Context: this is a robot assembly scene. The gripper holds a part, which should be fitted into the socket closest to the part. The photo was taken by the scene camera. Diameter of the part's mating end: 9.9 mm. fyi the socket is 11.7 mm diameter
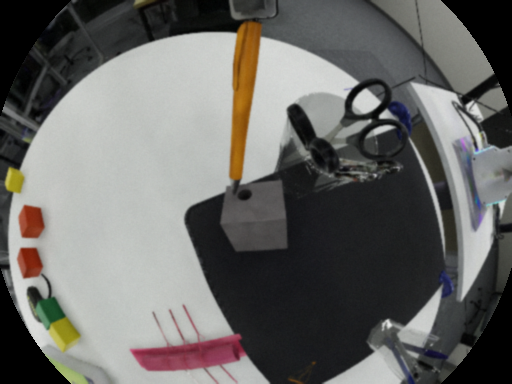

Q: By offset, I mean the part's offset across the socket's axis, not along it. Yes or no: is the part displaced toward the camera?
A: No
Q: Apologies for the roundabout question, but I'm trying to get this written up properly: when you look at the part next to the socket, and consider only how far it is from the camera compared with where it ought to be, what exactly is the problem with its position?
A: It's too far from the camera
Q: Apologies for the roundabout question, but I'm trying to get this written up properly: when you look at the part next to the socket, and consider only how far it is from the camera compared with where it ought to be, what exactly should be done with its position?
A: Move it closer to the camera
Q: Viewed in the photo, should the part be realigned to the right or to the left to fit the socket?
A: Right
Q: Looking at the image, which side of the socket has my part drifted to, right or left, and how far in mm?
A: Left, 8 mm
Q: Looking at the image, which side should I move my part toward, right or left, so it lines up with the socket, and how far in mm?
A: Right, 8 mm
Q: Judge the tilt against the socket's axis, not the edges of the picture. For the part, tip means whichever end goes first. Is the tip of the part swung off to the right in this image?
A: No.
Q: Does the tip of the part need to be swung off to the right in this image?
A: Yes.
